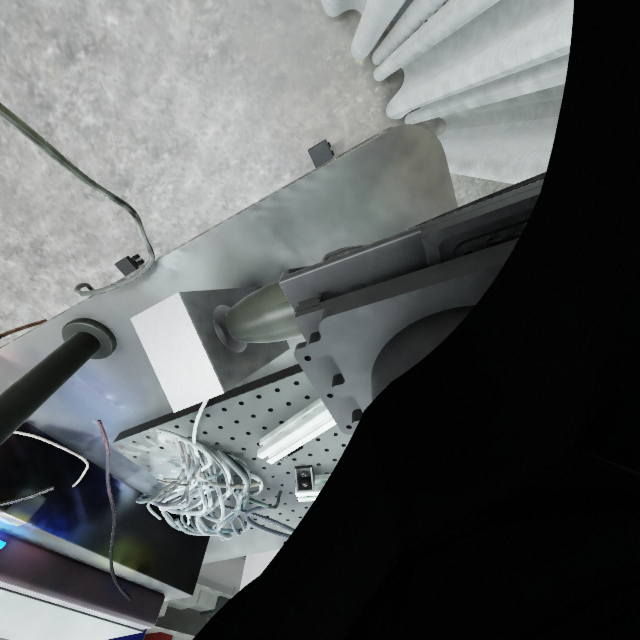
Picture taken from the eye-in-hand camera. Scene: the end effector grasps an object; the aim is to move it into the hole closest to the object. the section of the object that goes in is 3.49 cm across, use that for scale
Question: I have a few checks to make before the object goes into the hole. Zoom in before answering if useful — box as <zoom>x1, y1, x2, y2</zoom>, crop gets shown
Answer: <zoom>180, 250, 320, 390</zoom>
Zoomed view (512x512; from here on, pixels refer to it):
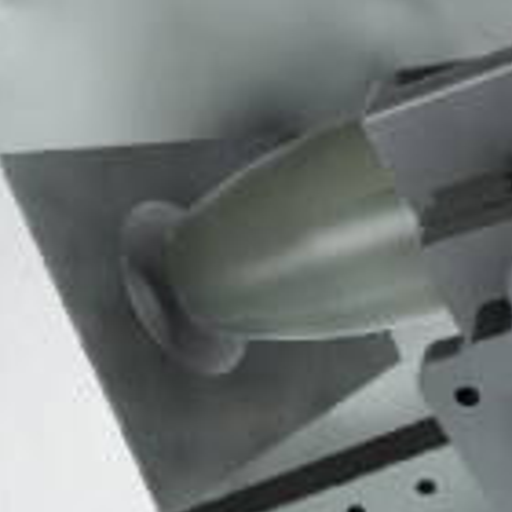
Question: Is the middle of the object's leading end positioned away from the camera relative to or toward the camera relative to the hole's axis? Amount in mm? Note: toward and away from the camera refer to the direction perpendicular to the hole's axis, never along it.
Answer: Toward, 0.2 mm
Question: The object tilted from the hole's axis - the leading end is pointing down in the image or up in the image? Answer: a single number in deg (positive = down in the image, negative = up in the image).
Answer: -6.4
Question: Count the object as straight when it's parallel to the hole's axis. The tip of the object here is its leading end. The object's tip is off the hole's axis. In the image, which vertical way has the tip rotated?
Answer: Up
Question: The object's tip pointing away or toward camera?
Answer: away
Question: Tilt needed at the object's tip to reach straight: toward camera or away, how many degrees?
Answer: Toward, 3.2°
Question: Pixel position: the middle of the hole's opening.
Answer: (188, 286)
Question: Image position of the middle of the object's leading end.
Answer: (206, 275)
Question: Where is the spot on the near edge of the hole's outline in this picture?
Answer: (136, 311)
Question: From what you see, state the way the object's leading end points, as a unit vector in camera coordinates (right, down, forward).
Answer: [-0.91, 0.26, 0.33]
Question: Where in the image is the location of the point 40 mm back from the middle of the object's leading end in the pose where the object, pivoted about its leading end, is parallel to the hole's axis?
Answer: (380, 194)
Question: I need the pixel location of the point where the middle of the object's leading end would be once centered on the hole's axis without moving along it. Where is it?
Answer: (207, 277)
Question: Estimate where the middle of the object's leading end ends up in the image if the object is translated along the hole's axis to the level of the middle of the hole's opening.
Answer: (186, 285)
